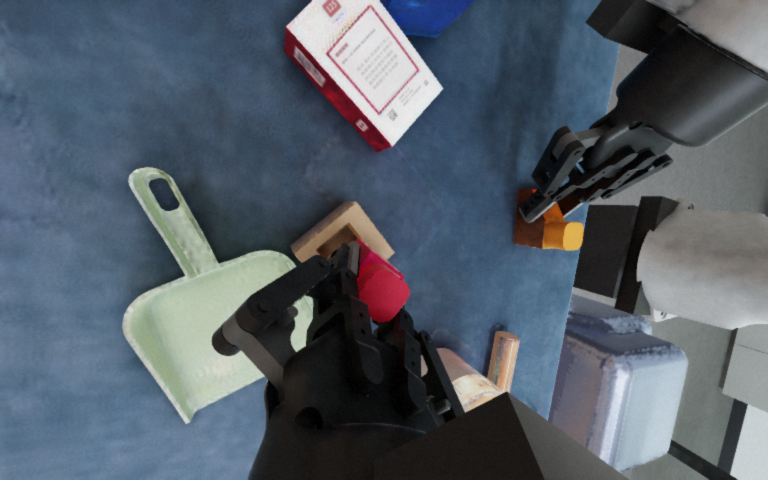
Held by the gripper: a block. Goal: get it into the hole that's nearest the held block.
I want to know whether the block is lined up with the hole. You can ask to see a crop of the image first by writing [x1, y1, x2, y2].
[280, 210, 440, 370]
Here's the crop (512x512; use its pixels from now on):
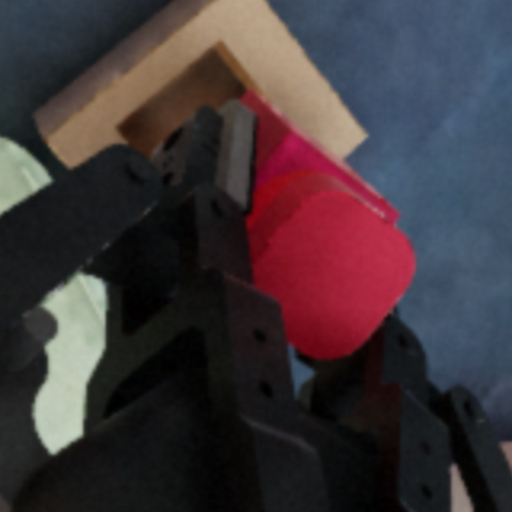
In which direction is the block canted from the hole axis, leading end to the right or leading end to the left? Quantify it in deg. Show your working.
Leading end at (257, 177)
50 mm back along its center line: (317, 258)
If it were straight, that would be at (333, 234)
The difference has a component of 16.3 px to the left
At about 4.93 px/mm, that's 16.3 / 4.93 = 3.3 mm
Its tail end leans asin(3.3 / 50) = 4° that way, so its leading end points to the right
=> 4° right
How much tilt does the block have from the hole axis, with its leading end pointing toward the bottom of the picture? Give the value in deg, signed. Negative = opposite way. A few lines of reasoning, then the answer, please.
Leading end at (257, 177)
50 mm back along its center line: (317, 258)
If it were straight, that would be at (333, 234)
The difference has a component of 23.0 px toward the bottom of the picture
At about 5.07 px/mm, that's 23.0 / 5.07 = 4.5 mm
Its tail end leans asin(4.5 / 50) = 5° that way, so its leading end points toward the top of the picture
=> -5
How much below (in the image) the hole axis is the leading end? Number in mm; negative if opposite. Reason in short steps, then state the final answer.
Leading end at (257, 177), hole at (210, 133)
Gap along the axis ≈ 5.6 mm
Pushed straight in, it lands at (250, 172)
Its miss has a component of 42.0 px toward the bottom of the picture
Scale that way ≈ 4.01 px/mm
Offset = 42.0 / 4.01 = 10.5 mm
=> 10.5
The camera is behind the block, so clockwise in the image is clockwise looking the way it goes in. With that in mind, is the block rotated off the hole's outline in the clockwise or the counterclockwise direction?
It's rotated off in the counterclockwise direction.
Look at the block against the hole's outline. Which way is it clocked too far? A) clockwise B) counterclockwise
B
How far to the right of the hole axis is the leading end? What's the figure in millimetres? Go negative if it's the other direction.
9.9
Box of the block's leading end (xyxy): [164, 87, 345, 262]
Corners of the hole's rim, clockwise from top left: (114, 127), (220, 38), (299, 138), (200, 225)
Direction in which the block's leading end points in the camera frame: [-0.30, -0.23, 0.93]
